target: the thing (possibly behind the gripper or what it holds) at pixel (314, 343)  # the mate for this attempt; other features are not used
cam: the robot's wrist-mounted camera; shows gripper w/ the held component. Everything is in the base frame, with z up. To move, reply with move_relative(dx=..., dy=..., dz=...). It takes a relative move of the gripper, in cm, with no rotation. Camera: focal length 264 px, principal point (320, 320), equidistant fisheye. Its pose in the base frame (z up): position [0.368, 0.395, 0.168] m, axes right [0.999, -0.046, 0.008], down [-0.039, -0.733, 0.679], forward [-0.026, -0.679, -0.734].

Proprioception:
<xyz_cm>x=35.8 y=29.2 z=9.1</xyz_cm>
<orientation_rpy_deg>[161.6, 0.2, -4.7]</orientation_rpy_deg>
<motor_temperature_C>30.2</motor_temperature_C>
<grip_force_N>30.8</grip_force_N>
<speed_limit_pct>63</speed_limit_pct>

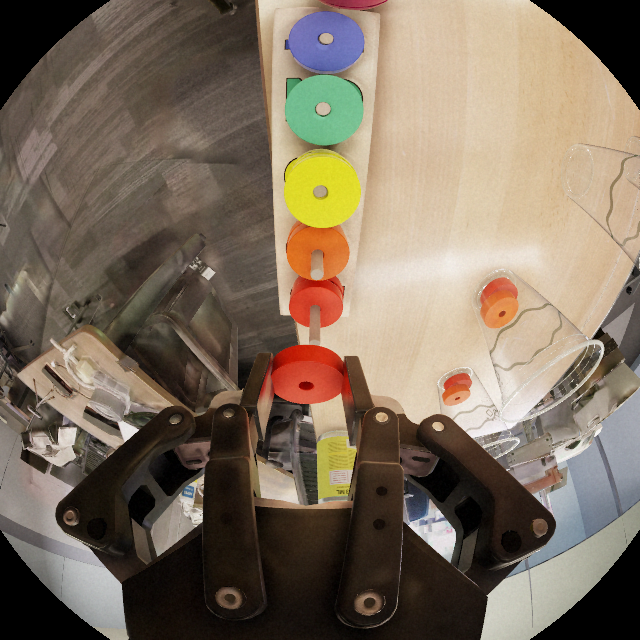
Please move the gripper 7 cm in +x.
move_relative(dx=7.0, dy=0.0, dz=0.0)
